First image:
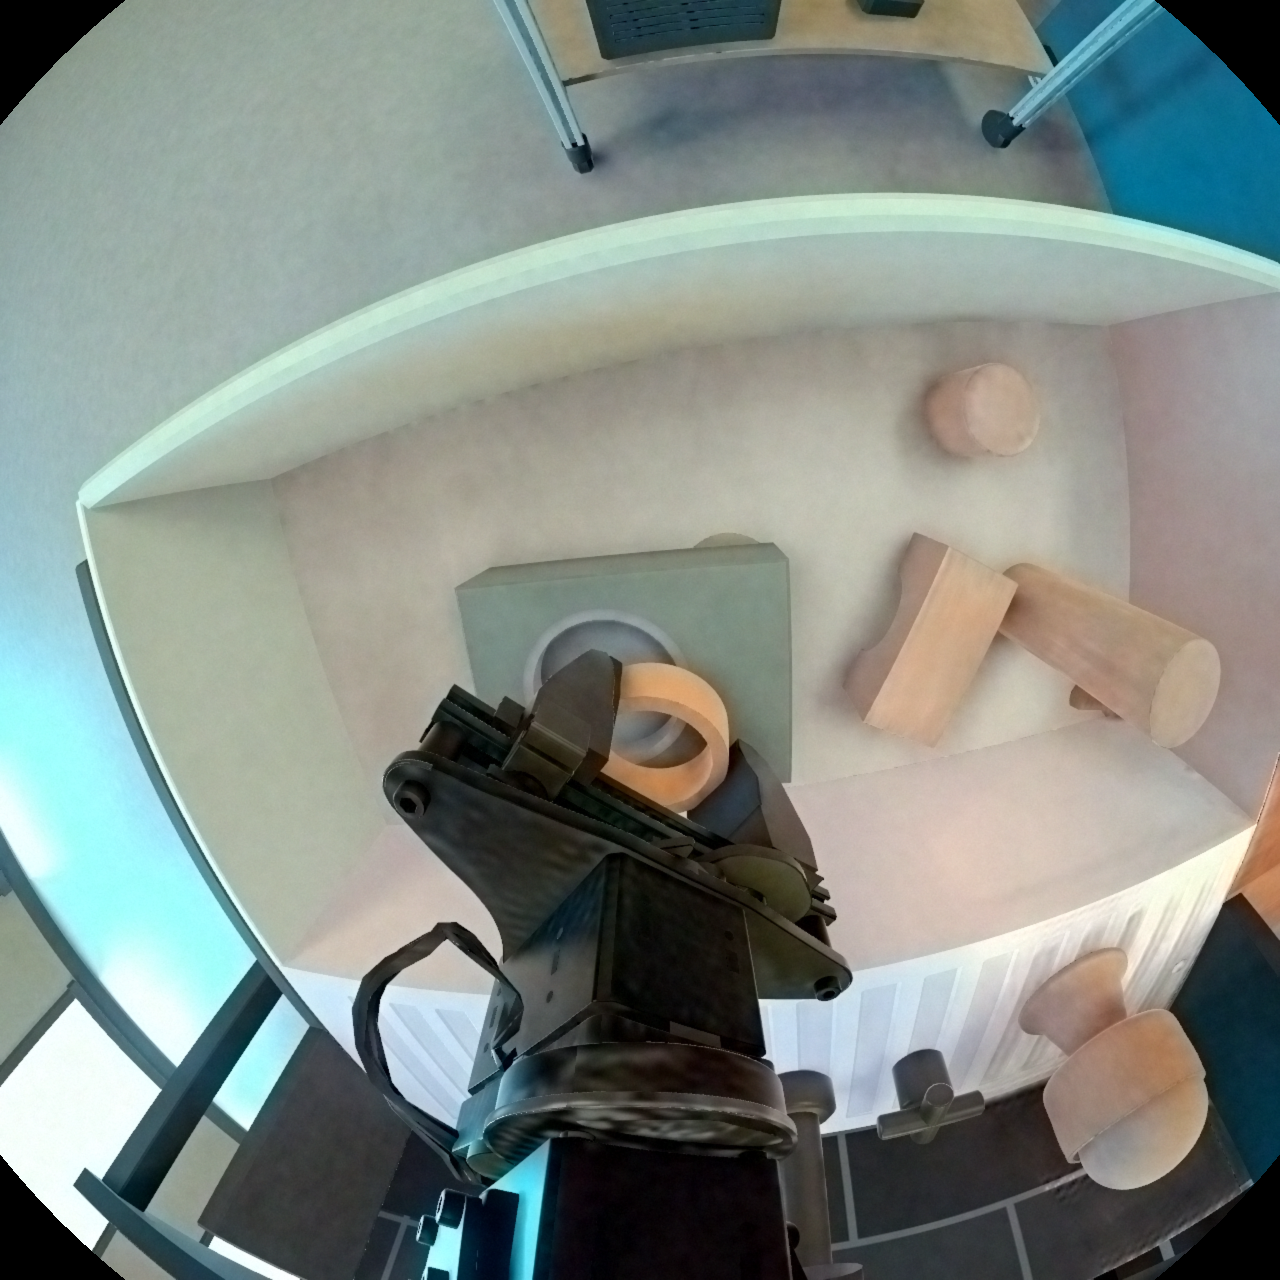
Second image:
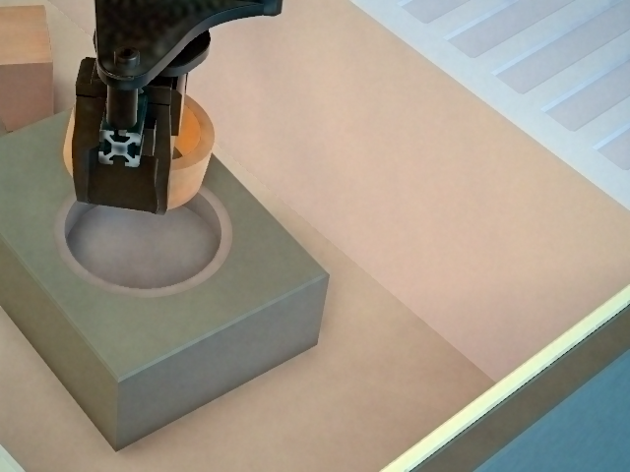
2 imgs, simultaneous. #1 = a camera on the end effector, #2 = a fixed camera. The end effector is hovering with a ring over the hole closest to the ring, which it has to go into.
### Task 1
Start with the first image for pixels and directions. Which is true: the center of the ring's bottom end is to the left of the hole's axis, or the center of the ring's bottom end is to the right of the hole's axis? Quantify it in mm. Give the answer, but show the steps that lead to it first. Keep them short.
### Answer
Leading end at (654, 725), hole at (606, 692)
Gap along the axis ≈ 11.6 mm
Pushed straight in, it lands at (657, 707)
Its miss has a component of 53.1 px to the right
Scale that way ≈ 3.39 px/mm
Offset = 53.1 / 3.39 = 15.7 mm
Final answer: 15.7 mm right
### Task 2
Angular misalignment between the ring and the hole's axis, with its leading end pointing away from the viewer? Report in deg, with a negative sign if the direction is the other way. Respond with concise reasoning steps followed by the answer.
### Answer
If it were straight, the ring would be seen about 27° from end-on
It's seen about 38° from end-on
Its tail end leans 38 - 27 = 11° away from the viewer, so its leading end points toward the viewer
Final answer: -11
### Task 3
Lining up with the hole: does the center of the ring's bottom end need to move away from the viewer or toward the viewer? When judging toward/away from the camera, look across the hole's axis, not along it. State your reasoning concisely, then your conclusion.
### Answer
The first image: leading end at (654, 725), hole at (606, 692)
The second image: leading end at (133, 163), hole at (143, 229)
Let g be the gap along the axis, d the offset away from the first image's camera, and s the offset to the right in the first image
s ≈ 15.7 mm
In the first image it looks 3.9 mm out along the axis: 0.42 g + 0.9 d - 0.1 s = 3.9
In the second image it looks 19.0 mm out along the axis: 0.68 g + 0.2 d + 0.7 s = 19.0
Solving: g = 11.6 mm, d = 0.7 mm
Final answer: toward
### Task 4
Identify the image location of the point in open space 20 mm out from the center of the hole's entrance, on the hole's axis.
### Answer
(595, 722)
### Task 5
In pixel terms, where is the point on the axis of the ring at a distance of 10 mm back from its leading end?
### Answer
(651, 748)
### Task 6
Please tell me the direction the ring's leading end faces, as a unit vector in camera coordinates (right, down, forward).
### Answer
[0.11, -0.48, 0.87]
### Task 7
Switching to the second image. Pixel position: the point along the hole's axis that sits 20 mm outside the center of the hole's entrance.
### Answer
(145, 180)
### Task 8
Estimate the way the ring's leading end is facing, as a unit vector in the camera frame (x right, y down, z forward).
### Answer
[-0.28, 0.71, 0.65]
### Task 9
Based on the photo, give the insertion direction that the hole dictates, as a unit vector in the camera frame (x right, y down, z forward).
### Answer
[-0.11, 0.68, 0.73]
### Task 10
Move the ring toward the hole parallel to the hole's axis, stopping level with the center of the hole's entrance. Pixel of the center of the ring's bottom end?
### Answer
(132, 191)
